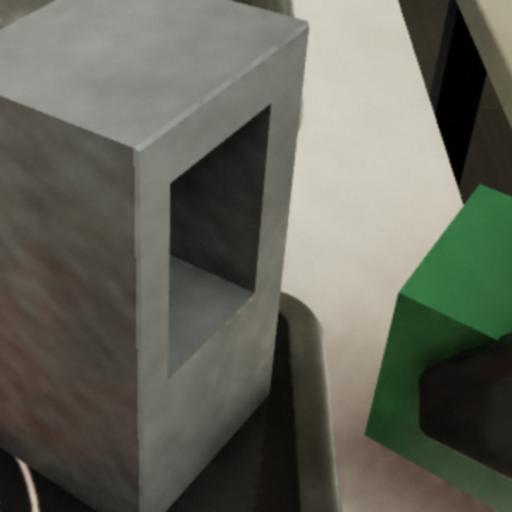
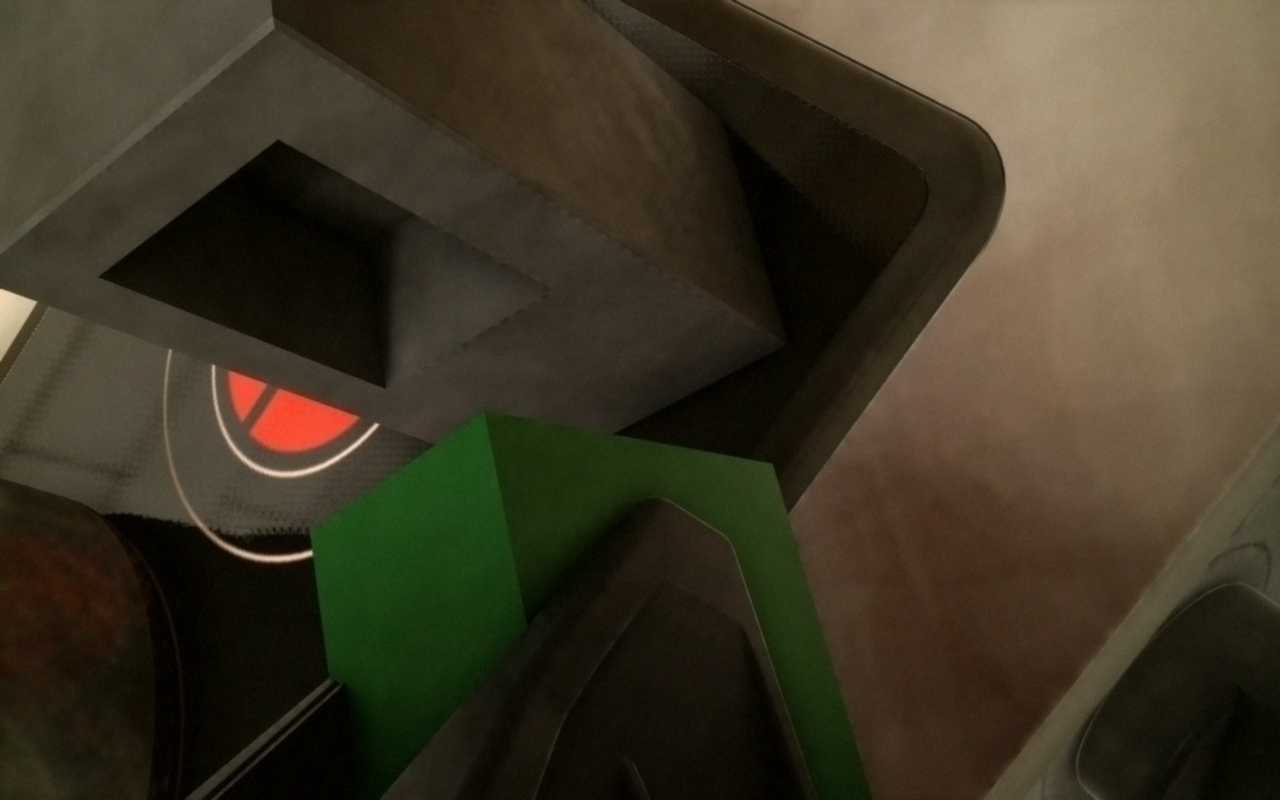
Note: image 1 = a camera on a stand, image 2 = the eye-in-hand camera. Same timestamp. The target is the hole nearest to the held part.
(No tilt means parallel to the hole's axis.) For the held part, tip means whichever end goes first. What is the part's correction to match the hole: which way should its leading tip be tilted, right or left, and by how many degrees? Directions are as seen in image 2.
Right, 2 degrees

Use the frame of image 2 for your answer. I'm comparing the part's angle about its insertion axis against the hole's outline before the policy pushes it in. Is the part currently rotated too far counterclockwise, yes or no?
Yes.

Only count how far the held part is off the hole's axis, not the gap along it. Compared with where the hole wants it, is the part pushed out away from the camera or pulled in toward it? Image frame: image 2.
Pulled in

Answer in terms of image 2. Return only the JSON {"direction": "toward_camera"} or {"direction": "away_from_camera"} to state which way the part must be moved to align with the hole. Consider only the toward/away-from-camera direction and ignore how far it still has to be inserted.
{"direction": "away_from_camera"}

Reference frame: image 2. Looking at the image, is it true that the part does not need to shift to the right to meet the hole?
Yes

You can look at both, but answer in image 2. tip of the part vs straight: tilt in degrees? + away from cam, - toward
-3°

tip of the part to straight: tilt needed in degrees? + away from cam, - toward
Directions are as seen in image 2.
+3°

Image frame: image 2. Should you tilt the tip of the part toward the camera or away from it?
away
